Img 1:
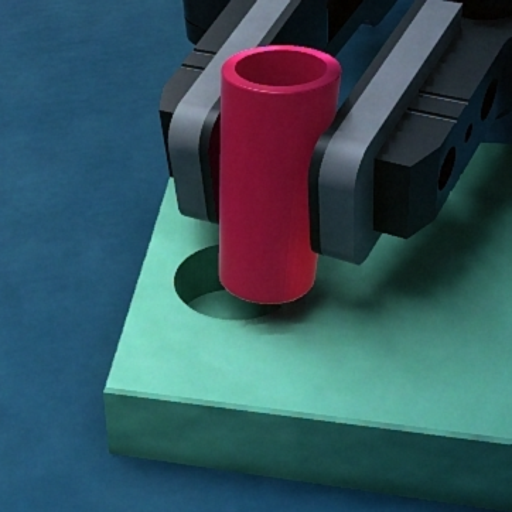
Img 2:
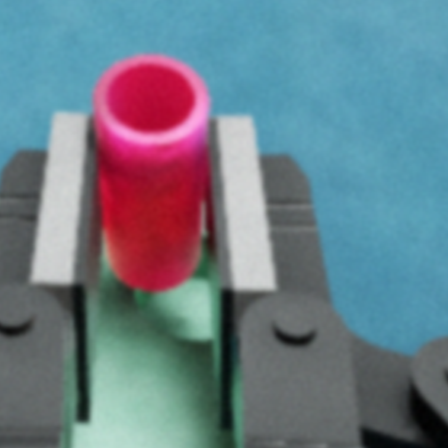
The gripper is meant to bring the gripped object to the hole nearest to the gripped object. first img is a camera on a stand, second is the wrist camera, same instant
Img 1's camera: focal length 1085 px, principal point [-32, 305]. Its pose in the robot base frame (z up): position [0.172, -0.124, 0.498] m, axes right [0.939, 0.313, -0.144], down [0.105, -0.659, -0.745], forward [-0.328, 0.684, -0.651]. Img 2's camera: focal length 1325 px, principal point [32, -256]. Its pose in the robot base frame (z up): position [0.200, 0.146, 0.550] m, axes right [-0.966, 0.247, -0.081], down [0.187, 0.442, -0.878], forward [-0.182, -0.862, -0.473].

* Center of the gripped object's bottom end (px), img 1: [265, 280]
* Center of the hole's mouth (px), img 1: [234, 280]
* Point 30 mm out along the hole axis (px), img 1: [237, 123]
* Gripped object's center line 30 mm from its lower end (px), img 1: [278, 104]
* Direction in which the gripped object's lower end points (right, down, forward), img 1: [0.10, 0.81, 0.57]
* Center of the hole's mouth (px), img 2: [197, 285]
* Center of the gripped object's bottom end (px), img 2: [153, 252]
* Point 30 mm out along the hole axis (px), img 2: [192, 141]
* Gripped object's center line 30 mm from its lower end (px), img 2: [151, 124]
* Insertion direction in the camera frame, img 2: [0.08, 0.88, 0.47]
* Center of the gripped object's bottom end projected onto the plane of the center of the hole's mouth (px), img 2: [154, 272]
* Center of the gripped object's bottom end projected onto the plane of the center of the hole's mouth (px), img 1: [265, 301]

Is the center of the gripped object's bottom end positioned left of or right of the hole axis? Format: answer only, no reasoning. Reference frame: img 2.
Left

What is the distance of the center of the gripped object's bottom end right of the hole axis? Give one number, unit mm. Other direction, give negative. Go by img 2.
-6.5

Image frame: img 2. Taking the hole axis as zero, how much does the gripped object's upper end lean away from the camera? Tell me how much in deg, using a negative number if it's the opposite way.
-6

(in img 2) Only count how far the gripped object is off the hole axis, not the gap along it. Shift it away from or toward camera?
Toward

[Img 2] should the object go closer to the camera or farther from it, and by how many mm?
closer to the camera, 2.5 mm

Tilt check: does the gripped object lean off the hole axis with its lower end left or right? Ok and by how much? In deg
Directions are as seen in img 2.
Left, 1°

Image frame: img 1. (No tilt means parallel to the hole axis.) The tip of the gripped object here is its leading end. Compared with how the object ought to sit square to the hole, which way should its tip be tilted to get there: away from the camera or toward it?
Away from the camera
